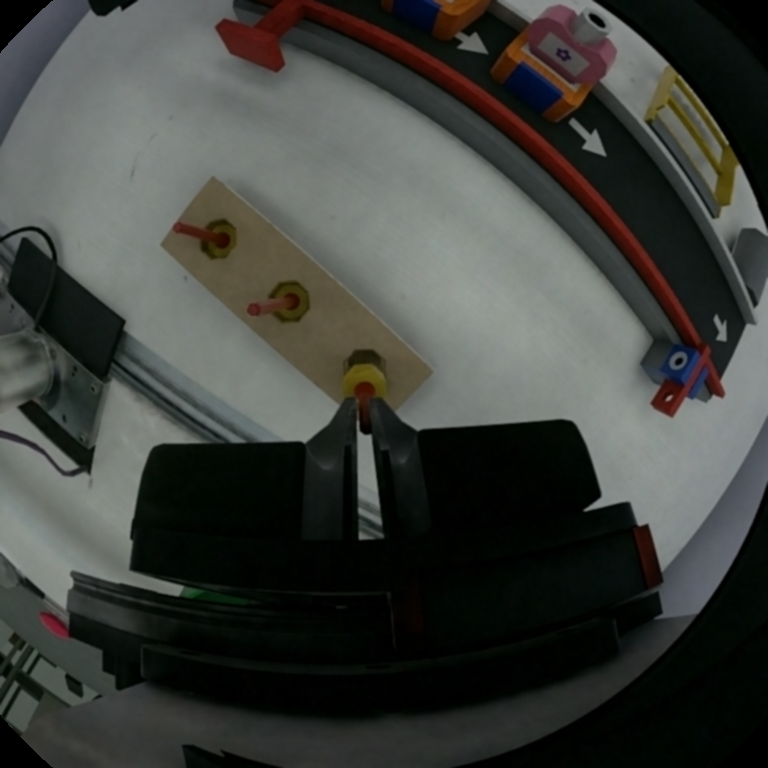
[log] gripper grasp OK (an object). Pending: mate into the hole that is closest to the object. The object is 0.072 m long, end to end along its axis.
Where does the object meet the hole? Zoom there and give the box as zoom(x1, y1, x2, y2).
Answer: zoom(320, 320, 420, 420)
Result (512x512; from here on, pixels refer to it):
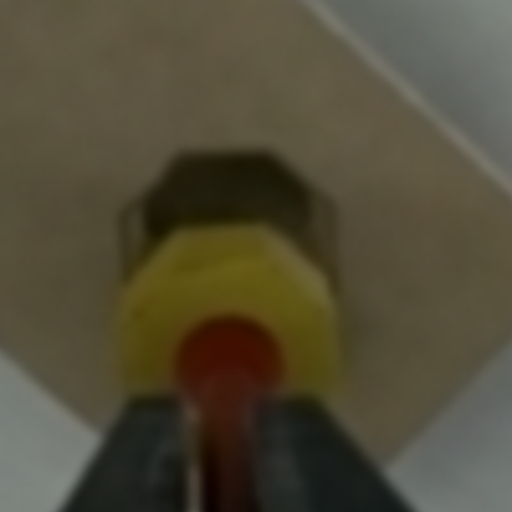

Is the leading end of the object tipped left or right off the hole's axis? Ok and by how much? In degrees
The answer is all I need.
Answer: 0 deg

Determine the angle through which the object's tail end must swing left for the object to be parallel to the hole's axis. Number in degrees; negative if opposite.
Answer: 0

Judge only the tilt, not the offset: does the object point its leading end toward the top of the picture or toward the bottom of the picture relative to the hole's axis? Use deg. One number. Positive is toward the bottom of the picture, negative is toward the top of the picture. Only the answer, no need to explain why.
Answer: -4

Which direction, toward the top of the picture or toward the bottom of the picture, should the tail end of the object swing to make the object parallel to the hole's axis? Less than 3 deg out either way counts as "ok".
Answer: up

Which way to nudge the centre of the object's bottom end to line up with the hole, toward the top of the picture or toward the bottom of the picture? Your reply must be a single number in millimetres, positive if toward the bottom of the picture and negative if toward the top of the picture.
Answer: 0.7

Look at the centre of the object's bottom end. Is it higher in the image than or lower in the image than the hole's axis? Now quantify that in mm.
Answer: 0.7 mm higher

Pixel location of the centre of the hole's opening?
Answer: x=230, y=253

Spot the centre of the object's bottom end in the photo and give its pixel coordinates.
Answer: x=224, y=272

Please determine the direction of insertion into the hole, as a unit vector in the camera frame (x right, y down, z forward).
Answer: [-0.07, -0.27, 0.96]

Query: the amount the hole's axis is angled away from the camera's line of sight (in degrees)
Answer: 13

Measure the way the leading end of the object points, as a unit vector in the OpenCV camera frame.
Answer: [-0.07, -0.33, 0.94]

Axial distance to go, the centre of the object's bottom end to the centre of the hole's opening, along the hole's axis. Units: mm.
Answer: Unclear when looking along the axis: about 1 to 23 mm. A side view would settle it.

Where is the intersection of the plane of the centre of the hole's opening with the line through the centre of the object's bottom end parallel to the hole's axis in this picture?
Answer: x=222, y=248

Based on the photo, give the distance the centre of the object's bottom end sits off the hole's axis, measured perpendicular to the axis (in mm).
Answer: 1.1
